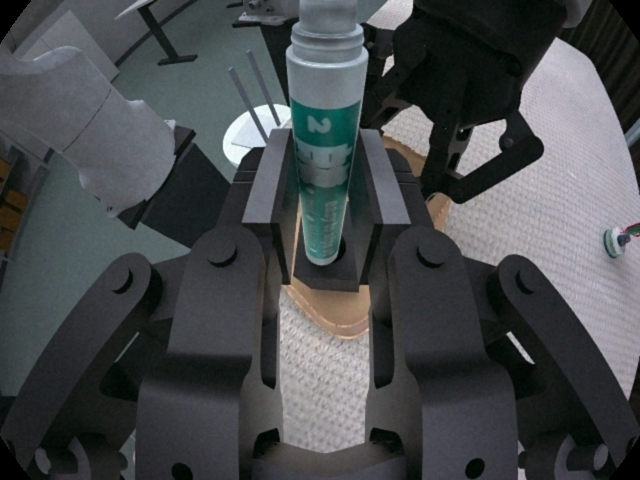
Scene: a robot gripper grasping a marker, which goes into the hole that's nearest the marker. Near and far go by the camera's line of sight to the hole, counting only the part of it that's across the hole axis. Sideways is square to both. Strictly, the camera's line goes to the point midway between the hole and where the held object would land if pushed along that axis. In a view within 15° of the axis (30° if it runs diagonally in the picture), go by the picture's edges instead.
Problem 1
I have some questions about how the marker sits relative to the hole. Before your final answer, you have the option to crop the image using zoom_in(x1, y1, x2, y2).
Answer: zoom_in(270, 180, 400, 310)
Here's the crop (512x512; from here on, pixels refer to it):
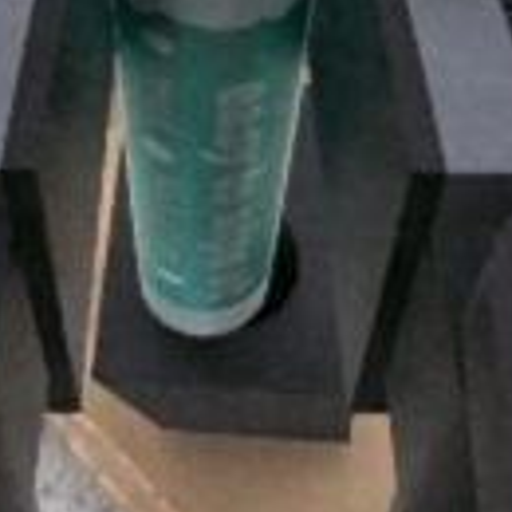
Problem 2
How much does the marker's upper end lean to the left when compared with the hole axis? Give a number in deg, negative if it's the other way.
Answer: -10
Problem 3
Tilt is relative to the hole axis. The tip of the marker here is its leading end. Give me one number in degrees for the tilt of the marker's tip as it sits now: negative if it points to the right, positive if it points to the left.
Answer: +10°
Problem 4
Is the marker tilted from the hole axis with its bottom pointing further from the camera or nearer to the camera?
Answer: nearer
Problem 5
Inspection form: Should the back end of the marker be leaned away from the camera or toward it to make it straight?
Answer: The back end should be leaned 2° toward the camera.
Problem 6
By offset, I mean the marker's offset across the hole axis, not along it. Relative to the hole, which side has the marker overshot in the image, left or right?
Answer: Left
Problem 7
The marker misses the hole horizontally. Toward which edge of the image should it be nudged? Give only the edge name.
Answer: right
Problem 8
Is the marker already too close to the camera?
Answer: Yes
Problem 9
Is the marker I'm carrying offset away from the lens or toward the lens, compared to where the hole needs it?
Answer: It's offset toward the lens.
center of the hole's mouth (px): (233, 264)
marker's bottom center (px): (204, 276)
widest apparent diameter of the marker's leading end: 127 px
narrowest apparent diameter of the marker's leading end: 118 px
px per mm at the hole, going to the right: 7.4
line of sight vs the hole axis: 18°
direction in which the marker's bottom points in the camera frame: [0.00, 0.41, 0.91]
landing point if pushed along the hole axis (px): (209, 286)
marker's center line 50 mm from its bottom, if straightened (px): (120, 115)
